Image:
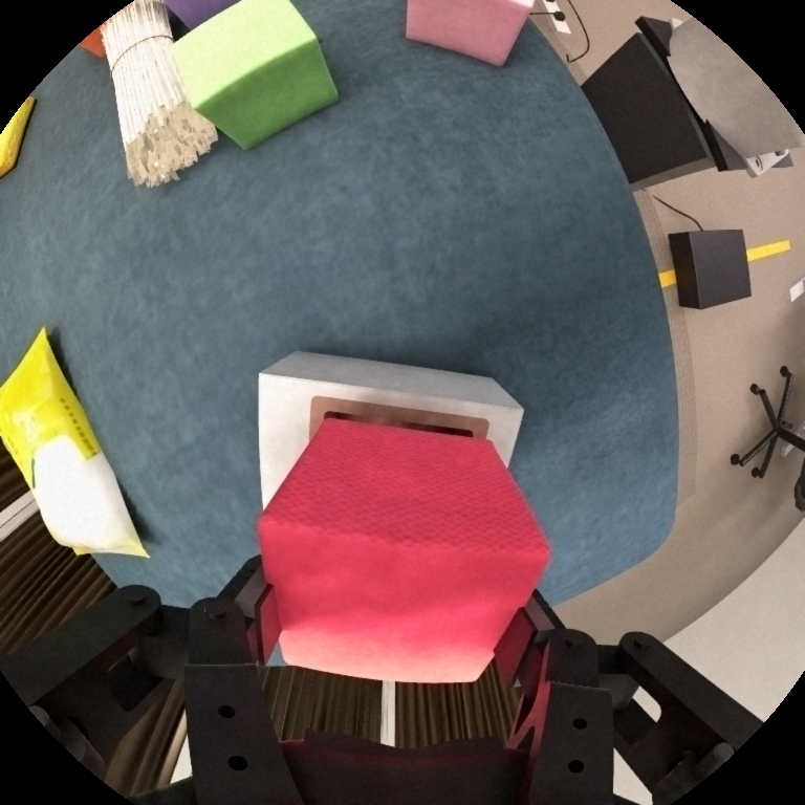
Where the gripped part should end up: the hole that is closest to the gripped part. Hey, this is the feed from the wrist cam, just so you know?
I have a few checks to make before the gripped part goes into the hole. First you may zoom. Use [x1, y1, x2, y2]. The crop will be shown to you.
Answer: [210, 270, 560, 620]
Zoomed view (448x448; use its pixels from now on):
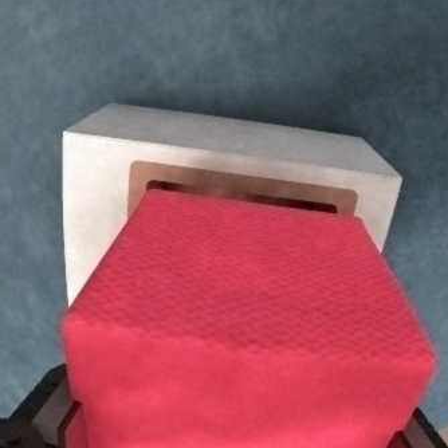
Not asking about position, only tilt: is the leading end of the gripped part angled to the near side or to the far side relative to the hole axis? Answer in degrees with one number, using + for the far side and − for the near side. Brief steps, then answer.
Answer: If it were straight, the gripped part would be seen about 35° from end-on
It's seen about 34° from end-on
Its tail end leans 35 - 34 = 1° to the near side, so its leading end points to the far side
So: +1
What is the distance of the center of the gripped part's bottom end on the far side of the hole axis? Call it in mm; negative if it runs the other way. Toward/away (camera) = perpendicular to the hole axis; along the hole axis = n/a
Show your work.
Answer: Leading end at [241, 293], hole at [231, 276]
Gap along the axis ≈ 20.0 mm
Pushed straight in, it lands at [241, 263]
Its miss has a component of 12.6 px to the near side
Scale that way ≈ 2.15 px/mm
Offset = 12.6 / 2.15 = 5.9 mm
So: -5.9
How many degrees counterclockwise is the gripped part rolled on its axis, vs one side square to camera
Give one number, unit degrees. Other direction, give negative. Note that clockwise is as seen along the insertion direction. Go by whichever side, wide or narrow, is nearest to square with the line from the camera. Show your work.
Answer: Across its leading end, its midline runs from [143, 278] to [338, 302]
Square to the camera, that would run from [143, 287] to [340, 294]
So it's rolled about 6° clockwise
So: -6
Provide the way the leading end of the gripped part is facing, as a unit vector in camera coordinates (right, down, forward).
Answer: [0.01, -0.30, 0.95]
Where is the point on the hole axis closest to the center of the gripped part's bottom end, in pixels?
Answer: [229, 306]
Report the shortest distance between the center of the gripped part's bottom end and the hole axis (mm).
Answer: 7.1 mm
